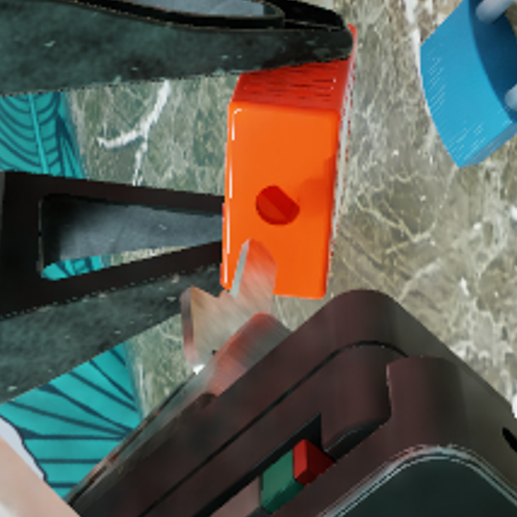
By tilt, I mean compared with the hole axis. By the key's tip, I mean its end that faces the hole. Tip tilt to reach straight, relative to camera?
8° toward the camera.

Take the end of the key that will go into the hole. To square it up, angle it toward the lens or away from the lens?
Toward the lens

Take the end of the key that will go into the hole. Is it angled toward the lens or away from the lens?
Away from the lens

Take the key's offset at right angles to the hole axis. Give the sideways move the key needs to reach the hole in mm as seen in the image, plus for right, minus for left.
+1 mm

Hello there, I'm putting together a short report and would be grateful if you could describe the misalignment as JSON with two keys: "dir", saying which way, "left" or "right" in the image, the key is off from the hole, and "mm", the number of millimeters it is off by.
{"dir": "left", "mm": 1}

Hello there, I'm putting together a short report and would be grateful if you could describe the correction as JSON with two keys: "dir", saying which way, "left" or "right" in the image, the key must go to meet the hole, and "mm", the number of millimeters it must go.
{"dir": "right", "mm": 1}

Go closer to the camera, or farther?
Closer.
